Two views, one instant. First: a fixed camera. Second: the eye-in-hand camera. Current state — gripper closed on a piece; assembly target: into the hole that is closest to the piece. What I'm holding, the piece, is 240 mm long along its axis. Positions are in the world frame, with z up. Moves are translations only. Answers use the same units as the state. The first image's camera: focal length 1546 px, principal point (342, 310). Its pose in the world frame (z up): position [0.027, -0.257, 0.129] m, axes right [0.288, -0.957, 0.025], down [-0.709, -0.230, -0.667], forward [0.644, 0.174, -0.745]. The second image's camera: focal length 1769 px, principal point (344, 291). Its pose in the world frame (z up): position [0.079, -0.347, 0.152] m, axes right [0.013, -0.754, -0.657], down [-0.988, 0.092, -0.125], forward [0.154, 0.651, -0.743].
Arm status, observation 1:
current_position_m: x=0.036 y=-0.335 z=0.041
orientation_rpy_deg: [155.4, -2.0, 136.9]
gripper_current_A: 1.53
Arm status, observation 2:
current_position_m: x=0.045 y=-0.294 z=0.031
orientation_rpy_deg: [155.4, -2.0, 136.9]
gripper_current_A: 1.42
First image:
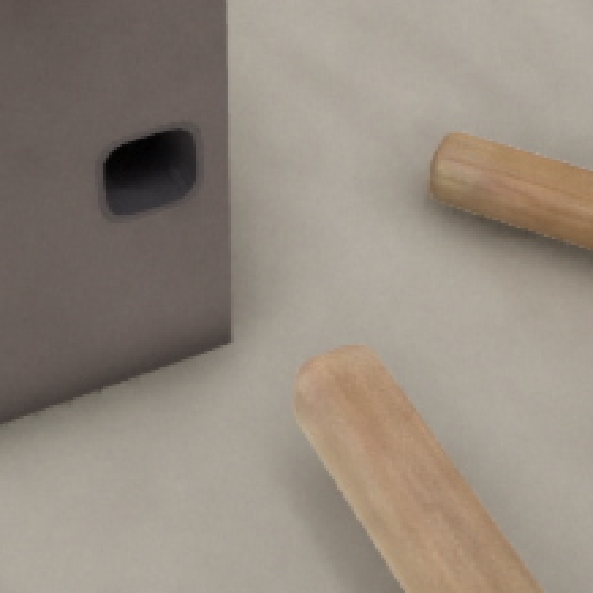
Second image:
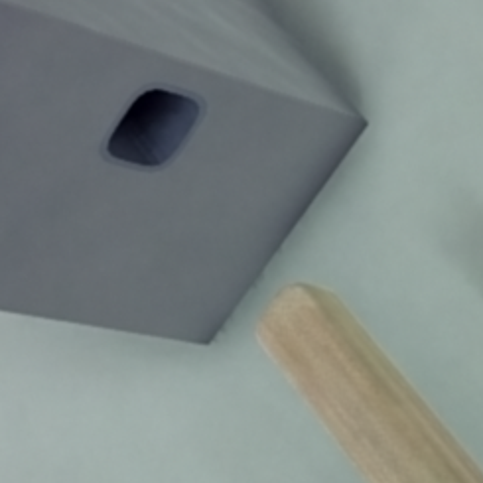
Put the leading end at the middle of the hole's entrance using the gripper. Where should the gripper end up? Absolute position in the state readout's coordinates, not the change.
x=0.067 y=-0.270 z=0.027

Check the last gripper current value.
1.42 A
